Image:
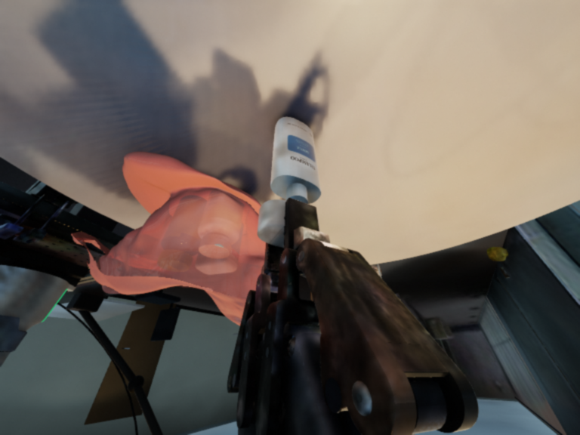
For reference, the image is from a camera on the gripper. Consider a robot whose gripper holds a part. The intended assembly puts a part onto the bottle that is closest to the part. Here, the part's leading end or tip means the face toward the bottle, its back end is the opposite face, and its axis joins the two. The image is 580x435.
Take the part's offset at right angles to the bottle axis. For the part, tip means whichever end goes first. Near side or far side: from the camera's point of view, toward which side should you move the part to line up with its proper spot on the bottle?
Far side
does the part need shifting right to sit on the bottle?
yes
